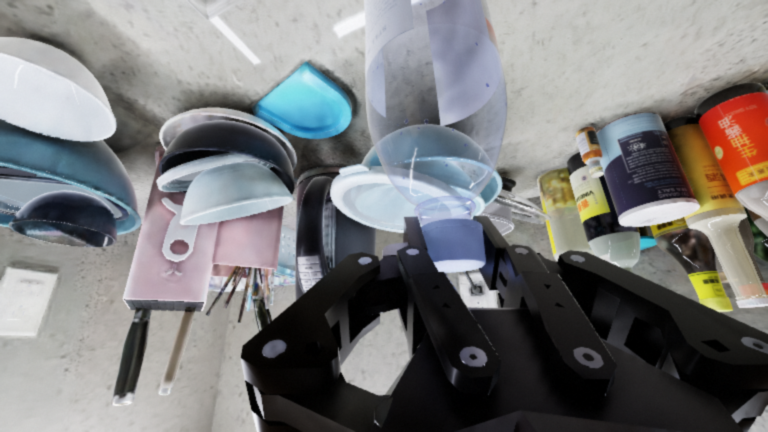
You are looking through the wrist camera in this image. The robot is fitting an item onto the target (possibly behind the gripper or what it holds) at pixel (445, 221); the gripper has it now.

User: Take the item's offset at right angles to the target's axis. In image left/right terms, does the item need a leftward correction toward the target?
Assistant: Yes
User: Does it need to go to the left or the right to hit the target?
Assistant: left
